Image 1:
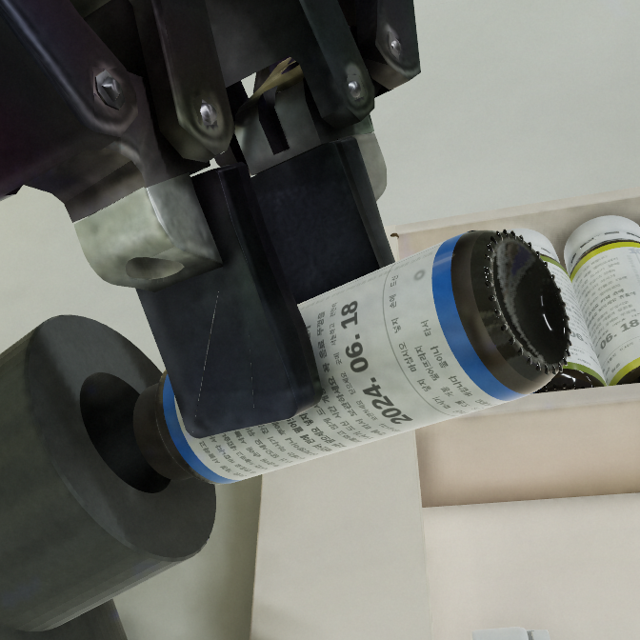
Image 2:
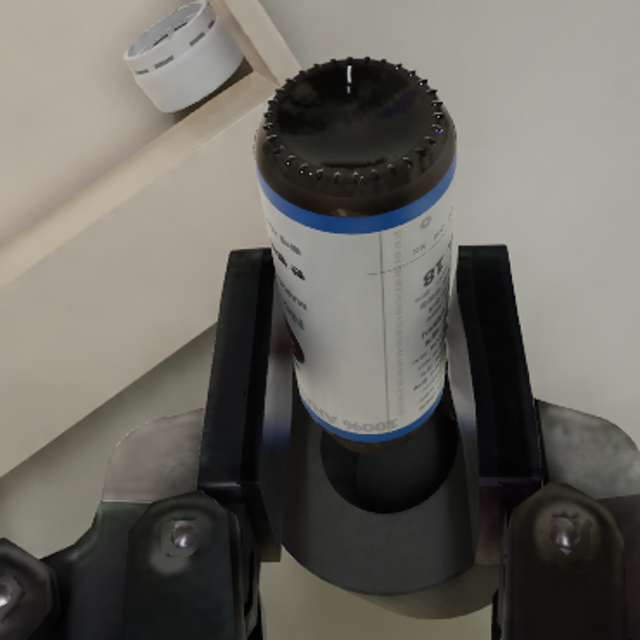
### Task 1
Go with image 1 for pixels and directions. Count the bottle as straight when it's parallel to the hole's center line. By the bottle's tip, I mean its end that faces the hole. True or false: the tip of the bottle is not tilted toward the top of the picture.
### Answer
False
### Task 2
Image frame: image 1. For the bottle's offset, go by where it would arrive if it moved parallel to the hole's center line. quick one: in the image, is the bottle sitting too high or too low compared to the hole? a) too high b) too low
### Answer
b
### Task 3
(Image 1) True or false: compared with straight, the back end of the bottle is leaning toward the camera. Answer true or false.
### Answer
true
